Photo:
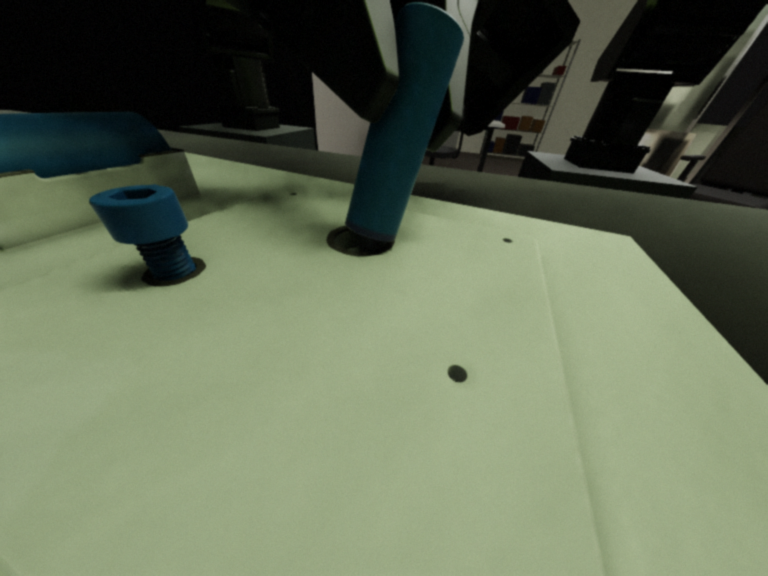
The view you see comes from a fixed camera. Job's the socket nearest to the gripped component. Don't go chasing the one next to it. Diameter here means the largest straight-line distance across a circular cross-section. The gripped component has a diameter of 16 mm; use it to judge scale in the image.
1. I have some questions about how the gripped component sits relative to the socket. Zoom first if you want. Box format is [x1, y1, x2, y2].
[140, 0, 510, 370]
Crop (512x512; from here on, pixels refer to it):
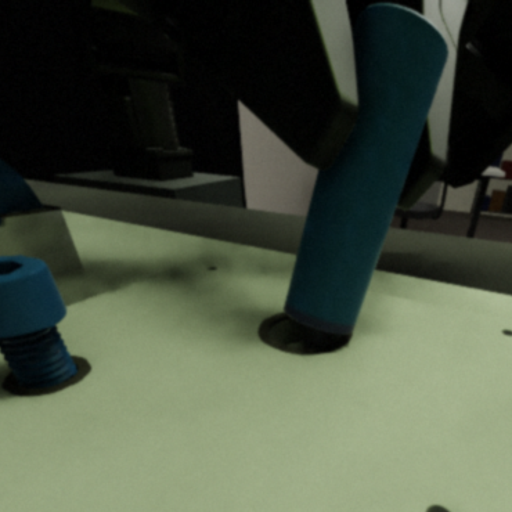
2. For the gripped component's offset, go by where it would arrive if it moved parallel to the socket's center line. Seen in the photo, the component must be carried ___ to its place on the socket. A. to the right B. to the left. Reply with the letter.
B
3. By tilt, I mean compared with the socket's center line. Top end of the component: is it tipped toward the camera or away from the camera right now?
away
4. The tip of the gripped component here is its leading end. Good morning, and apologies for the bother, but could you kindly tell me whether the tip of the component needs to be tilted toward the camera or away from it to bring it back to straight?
Away
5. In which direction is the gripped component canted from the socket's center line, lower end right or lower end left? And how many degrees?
Left, 15 degrees
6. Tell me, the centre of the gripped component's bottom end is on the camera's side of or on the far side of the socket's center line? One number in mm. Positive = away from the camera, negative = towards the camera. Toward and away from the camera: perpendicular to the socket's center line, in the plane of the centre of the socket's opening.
-3
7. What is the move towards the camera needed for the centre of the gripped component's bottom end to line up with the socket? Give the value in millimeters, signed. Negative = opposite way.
-3
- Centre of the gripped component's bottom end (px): x=318, y=321
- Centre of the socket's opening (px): x=305, y=329
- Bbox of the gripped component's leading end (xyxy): [283, 308, 352, 335]
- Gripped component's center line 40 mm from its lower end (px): x=383, y=103
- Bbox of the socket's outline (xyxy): [268, 314, 342, 348]
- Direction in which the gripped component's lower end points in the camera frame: [-0.31, 0.87, 0.40]
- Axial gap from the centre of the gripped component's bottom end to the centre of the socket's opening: 4 mm
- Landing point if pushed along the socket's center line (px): x=318, y=335
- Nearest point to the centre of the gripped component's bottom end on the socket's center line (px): x=305, y=315
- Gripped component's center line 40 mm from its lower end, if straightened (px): x=326, y=75
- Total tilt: 19 degrees
